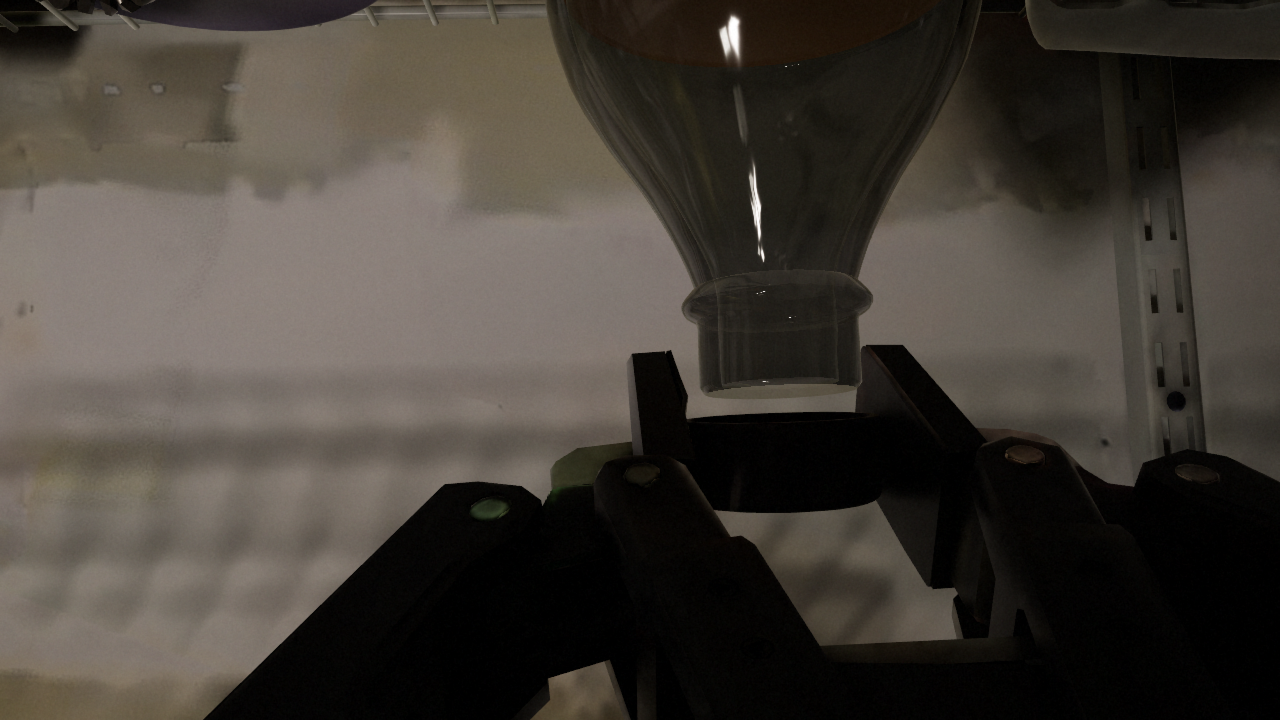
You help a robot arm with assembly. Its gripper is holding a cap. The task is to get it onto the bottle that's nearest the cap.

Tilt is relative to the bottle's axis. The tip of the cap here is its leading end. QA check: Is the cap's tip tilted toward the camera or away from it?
The tip is tilted 7° toward the camera.

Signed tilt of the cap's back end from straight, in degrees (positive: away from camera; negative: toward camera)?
+7°
